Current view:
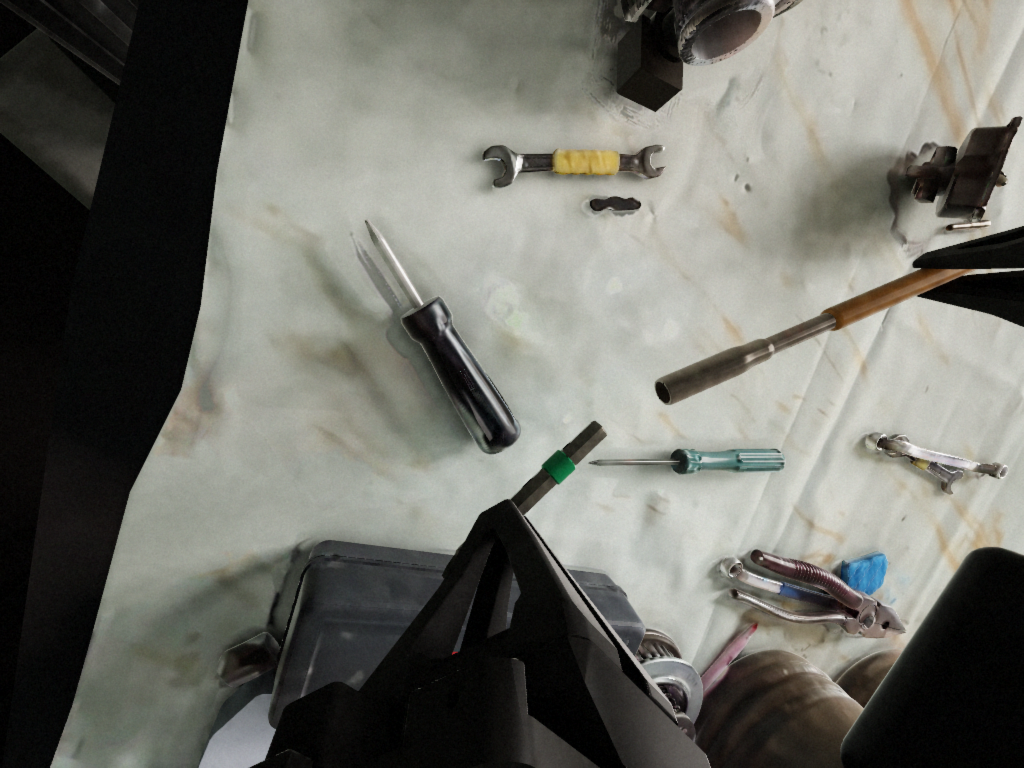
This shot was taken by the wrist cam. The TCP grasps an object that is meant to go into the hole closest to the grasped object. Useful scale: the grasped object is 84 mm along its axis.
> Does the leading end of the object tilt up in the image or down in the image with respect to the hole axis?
up

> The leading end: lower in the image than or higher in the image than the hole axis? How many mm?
lower, 3.0 mm
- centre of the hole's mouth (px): (662, 392)
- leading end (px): (600, 427)
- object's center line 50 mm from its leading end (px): (509, 513)
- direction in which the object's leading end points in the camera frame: [0.74, -0.66, 0.15]
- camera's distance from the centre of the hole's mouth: 19.5 cm
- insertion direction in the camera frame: [0.92, -0.36, 0.17]
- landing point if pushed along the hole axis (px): (666, 398)
